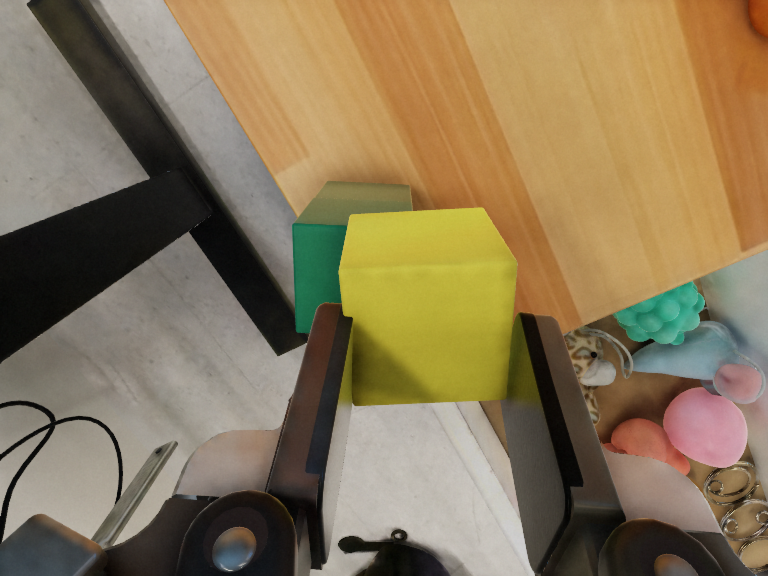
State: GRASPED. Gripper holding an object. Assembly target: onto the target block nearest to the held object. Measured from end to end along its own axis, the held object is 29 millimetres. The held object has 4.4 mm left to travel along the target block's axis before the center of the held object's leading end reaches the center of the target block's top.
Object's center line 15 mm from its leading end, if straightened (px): (420, 296)
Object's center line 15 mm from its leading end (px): (422, 301)
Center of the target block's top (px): (352, 284)
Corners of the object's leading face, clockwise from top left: (349, 213), (483, 206), (479, 320), (359, 326)
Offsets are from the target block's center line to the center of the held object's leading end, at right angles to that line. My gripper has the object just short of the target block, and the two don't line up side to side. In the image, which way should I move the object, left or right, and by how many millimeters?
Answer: Left, 15.2 mm
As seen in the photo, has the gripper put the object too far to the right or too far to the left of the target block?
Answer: It has put it too far to the right.
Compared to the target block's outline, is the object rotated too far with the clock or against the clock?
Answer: against
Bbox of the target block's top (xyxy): [290, 223, 416, 339]
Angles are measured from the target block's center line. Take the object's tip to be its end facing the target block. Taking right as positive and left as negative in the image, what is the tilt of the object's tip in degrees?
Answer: -2°
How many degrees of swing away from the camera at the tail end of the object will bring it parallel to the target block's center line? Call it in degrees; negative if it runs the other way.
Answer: -4
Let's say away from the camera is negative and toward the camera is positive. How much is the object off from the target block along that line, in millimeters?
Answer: +6.6 mm
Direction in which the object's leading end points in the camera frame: [0.00, -0.45, 0.89]
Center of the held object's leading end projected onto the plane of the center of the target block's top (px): (417, 263)
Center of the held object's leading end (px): (417, 270)
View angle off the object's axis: 25°
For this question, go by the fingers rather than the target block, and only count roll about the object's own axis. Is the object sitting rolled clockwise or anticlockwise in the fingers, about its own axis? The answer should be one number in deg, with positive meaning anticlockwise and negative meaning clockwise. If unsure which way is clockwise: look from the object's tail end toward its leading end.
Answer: +6
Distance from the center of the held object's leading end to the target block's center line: 16.6 mm
